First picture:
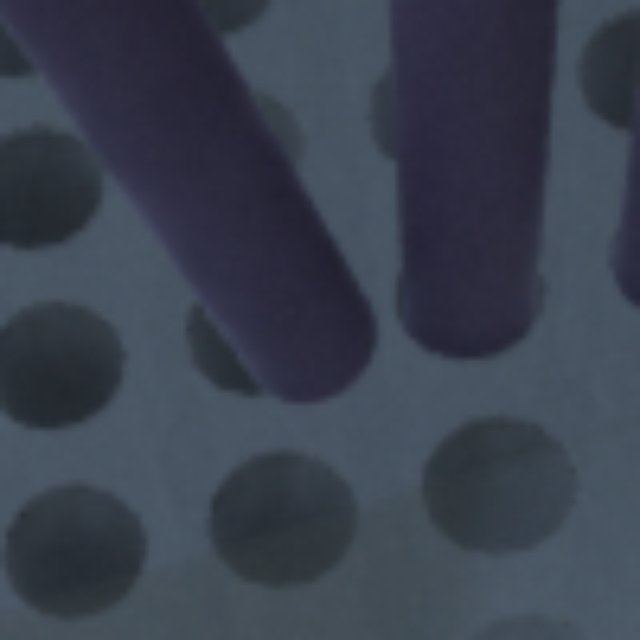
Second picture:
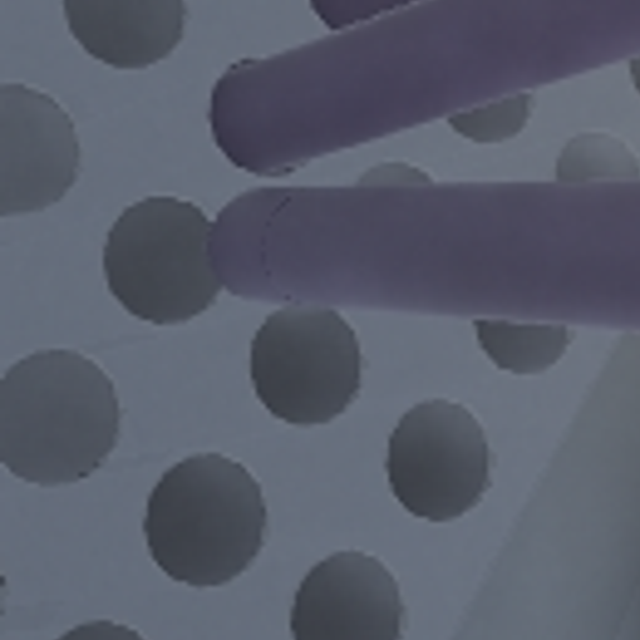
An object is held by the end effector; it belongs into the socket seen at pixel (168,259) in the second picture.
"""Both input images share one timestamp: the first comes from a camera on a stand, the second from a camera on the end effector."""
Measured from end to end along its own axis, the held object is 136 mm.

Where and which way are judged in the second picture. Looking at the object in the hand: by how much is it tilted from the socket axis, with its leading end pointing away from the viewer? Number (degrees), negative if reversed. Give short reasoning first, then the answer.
If it were straight, the object would be seen about 28° from end-on
It's seen about 19° from end-on
Its back end leans 28 - 19 = 9° toward the viewer, so its leading end points away from the viewer
So: 9
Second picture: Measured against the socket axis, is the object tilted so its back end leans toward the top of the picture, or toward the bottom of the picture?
Down
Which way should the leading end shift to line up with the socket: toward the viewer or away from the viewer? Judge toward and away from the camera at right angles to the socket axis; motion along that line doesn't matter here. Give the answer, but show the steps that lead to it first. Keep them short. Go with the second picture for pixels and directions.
The second picture: leading end at (258, 244), socket at (168, 259)
The first picture: leading end at (316, 350), socket at (257, 328)
Let g be the gap along the axis, d the offset away from the second picture's camera, and s the offset downward in the second picture
s ≈ 0.8 mm
In the second picture it looks 6.2 mm out along the axis: 0.45 g + 0.89 d = 6.2
In the first picture it looks -2.2 mm out along the axis: 0.44 g - 0.59 d - 0.67 s = -2.2
Solving: g = 3.3 mm, d = 5.3 mm
So: Toward
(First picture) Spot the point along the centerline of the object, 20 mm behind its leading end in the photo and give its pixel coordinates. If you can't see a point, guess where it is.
(225, 205)
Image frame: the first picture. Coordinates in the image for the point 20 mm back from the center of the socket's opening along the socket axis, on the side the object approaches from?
(230, 178)
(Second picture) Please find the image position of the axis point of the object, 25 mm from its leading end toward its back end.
(387, 248)
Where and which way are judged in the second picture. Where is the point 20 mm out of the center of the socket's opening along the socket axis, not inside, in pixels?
(304, 220)
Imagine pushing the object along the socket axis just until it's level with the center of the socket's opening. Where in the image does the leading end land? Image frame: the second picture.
(236, 250)
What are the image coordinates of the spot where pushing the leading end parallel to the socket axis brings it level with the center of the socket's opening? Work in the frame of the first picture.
(319, 372)
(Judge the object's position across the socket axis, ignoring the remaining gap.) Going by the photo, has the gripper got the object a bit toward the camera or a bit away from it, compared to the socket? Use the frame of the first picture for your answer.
A bit toward the camera, 4.0 mm.
